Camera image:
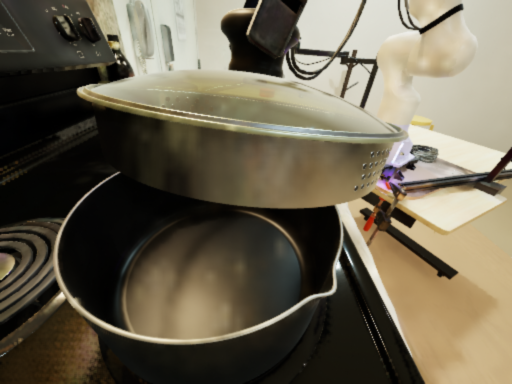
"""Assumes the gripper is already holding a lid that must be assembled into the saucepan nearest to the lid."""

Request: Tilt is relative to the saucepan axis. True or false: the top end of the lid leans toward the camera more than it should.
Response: False

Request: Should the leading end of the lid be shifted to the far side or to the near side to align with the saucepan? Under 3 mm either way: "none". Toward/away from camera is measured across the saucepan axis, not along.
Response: Near side

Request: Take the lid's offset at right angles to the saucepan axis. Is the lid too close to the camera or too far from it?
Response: Too far

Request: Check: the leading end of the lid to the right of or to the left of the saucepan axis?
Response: Right

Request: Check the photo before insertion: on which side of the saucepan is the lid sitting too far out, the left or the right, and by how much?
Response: The right, 26.8 mm

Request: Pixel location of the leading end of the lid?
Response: (247, 145)

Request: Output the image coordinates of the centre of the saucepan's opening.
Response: (215, 199)

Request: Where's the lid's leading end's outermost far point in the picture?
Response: (241, 125)

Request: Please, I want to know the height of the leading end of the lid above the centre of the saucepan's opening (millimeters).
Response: 38.5

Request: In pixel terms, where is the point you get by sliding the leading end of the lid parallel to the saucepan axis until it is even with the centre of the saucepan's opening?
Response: (245, 184)

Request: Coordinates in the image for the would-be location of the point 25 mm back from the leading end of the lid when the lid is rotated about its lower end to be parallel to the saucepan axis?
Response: (249, 114)
